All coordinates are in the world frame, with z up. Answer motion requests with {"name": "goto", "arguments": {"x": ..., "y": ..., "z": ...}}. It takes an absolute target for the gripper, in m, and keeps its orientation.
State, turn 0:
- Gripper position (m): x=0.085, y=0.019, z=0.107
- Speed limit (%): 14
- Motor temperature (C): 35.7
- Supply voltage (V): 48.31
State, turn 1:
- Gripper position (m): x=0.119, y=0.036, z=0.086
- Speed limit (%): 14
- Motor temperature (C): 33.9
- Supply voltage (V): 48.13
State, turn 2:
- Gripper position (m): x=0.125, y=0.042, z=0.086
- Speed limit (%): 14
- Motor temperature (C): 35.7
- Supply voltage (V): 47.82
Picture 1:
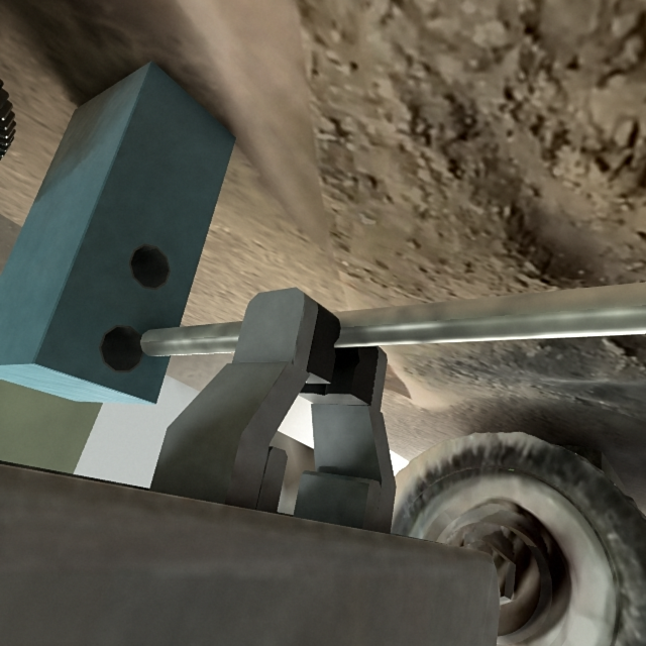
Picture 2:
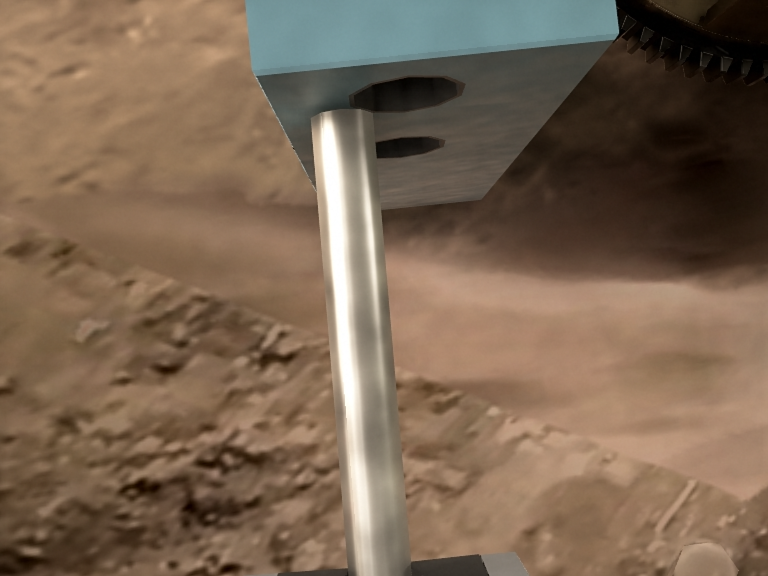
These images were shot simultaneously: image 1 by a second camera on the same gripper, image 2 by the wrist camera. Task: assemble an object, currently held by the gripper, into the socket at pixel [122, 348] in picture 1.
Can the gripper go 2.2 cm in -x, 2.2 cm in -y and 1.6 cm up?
{"name": "goto", "arguments": {"x": 0.103, "y": 0.020, "z": 0.102}}

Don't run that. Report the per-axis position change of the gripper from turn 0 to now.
x=0.040, y=0.023, z=-0.021
